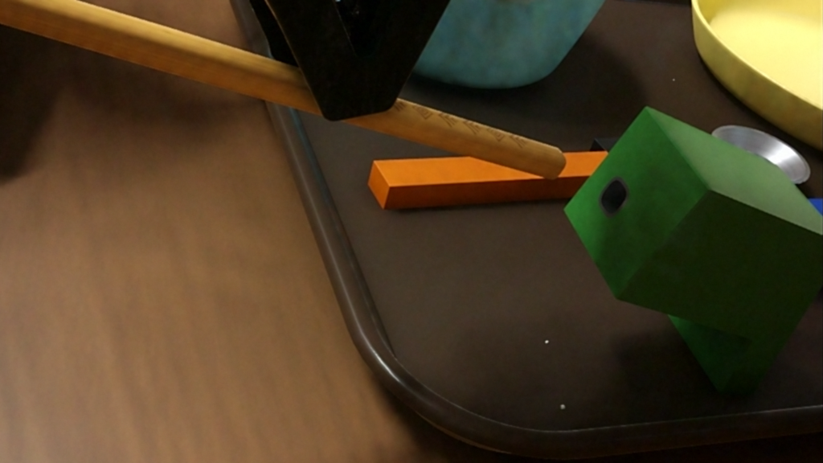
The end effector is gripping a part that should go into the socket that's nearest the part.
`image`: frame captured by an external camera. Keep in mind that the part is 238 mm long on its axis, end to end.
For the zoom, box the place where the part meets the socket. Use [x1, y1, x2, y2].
[460, 90, 670, 300]
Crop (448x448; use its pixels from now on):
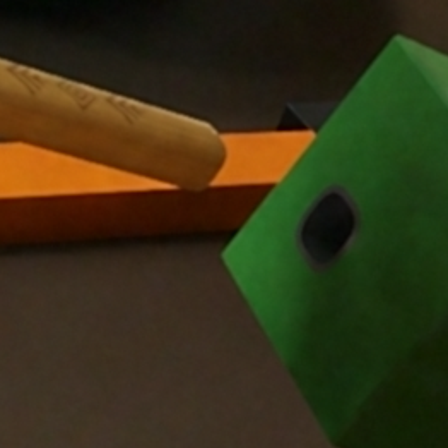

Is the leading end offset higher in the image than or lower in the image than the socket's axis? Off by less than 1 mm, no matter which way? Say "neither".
Higher

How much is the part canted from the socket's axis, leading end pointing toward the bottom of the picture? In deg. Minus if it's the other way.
-3

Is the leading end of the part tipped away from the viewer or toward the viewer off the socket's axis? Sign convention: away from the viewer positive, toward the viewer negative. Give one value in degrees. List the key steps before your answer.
Leading end at (206,159)
20 mm back along its center line: (74,120)
If it were straight, that would be at (66,105)
The difference has a component of 11.2 px toward the viewer
At about 5.24 px/mm, that's 11.2 / 5.24 = 2.1 mm
Its rear end leans asin(2.1 / 20) = 6° that way, so its leading end points away from the viewer
Answer: 6

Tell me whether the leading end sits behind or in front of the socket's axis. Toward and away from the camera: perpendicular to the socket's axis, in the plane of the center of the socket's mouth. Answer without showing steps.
In front
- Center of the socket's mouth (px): (327,228)
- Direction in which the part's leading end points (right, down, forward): [0.79, 0.17, 0.59]
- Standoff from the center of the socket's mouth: 21.5 mm
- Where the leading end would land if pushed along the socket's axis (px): (343,211)
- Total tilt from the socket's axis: 7°
